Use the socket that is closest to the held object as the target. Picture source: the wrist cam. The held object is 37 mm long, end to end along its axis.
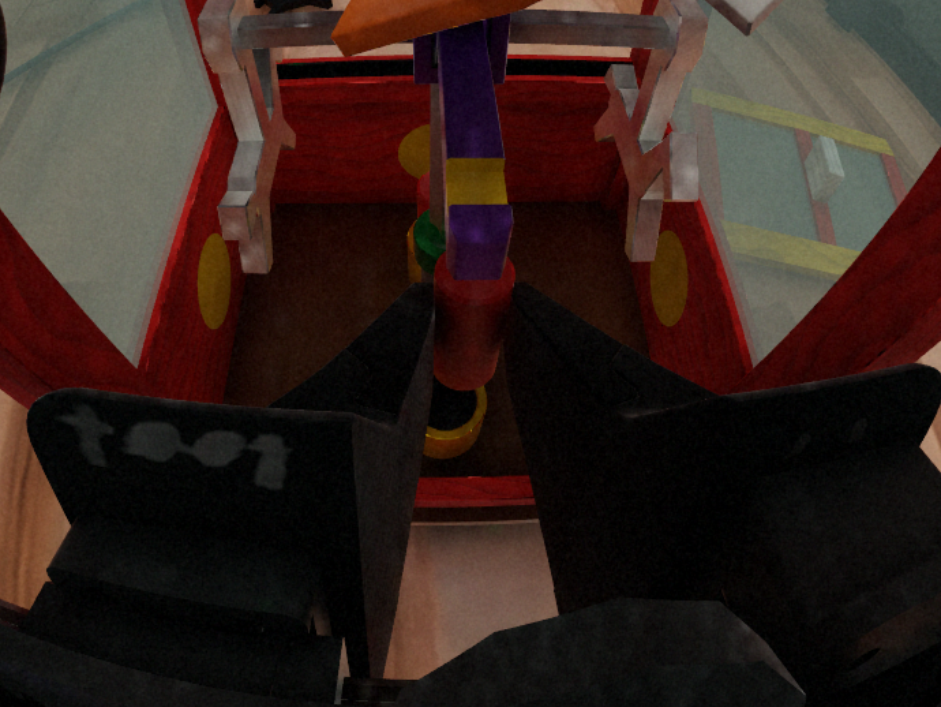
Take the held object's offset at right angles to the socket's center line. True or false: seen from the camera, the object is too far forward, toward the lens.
False

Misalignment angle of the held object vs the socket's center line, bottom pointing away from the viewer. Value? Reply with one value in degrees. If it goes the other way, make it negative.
-6

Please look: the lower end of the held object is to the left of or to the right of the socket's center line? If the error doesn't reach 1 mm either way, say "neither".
Right
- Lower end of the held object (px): (463, 363)
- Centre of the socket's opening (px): (445, 399)
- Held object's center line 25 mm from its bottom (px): (472, 294)
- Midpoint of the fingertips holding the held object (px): (467, 309)

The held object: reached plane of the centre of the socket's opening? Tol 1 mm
No
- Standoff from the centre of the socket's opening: 17 mm
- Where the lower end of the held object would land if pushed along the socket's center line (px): (458, 391)
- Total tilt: 6°
